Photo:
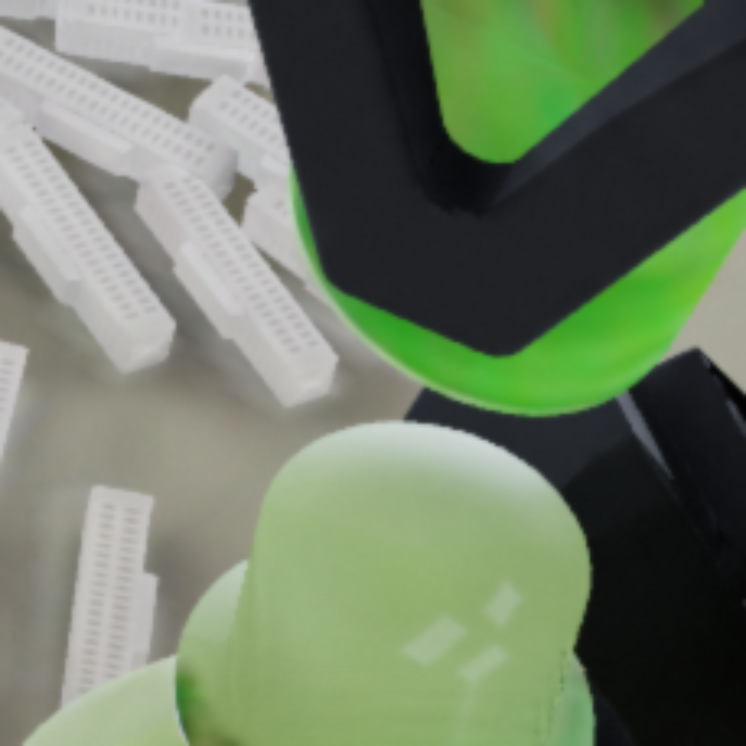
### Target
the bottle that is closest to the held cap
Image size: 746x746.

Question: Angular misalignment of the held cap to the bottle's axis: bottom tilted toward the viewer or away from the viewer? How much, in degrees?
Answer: away, 1°
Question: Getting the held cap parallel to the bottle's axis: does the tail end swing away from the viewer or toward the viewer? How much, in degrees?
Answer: away, 1°
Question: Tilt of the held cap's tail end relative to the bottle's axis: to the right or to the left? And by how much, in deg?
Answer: right, 13°
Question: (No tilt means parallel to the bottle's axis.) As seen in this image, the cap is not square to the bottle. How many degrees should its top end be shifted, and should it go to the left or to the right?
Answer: 13 degrees, to the left
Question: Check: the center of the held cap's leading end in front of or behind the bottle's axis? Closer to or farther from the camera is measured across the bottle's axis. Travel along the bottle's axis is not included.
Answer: behind
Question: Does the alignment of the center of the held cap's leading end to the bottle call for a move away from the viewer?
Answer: no
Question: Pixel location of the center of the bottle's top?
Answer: (425, 550)
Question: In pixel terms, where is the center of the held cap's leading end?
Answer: (480, 242)
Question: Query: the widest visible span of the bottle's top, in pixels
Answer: 338 px
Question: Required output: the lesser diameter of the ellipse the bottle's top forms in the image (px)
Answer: 250 px
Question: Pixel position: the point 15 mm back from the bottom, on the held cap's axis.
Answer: (566, 116)
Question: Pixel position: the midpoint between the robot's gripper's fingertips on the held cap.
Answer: (495, 169)
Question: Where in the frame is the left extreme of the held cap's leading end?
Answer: (287, 152)
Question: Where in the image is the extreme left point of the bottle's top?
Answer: (260, 501)
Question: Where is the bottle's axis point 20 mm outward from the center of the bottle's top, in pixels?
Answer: (479, 365)
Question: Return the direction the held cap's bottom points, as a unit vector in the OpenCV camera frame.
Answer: [-0.38, 0.56, 0.73]
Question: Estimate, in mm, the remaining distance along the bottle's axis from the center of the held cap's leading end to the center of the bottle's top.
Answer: 24.4 mm
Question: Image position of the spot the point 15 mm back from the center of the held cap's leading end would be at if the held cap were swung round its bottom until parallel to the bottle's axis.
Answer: (522, 97)
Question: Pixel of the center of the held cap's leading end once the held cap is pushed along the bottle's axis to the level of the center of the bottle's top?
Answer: (414, 469)
